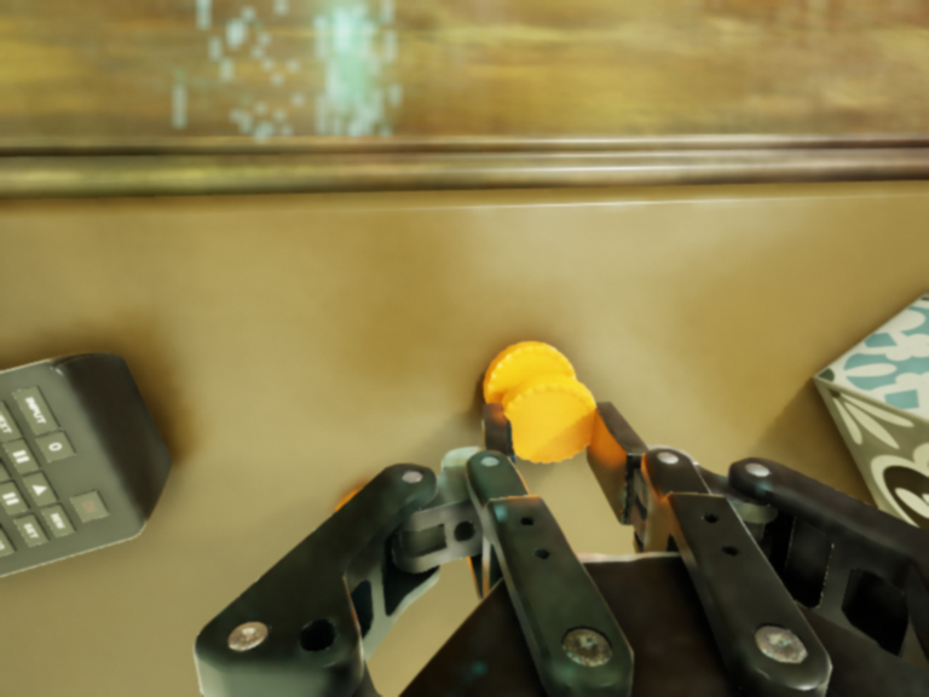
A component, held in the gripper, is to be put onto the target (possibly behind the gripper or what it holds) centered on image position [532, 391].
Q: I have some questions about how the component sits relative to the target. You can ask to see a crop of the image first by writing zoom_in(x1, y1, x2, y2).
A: zoom_in(480, 300, 680, 500)
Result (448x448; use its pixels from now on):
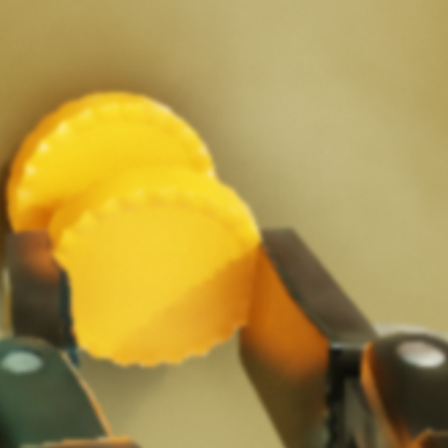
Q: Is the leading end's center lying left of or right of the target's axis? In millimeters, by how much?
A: right, 2.1 mm
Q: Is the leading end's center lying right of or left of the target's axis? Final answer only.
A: right
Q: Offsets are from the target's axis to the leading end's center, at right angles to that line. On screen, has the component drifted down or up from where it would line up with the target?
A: Down
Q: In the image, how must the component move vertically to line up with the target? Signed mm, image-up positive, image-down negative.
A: +4.8 mm
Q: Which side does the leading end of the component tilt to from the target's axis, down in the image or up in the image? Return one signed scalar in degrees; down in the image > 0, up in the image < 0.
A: -15
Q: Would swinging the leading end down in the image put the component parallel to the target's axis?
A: yes
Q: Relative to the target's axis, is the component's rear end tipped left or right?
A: left
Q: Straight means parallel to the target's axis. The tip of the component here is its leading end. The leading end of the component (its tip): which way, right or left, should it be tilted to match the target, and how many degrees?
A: Left, 9°
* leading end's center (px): (147, 254)
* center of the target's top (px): (118, 204)
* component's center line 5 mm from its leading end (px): (153, 276)
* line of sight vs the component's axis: 39°
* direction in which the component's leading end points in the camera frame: [-0.01, -0.51, 0.86]
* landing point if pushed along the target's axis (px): (130, 232)
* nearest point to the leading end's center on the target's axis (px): (135, 224)
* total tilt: 17°
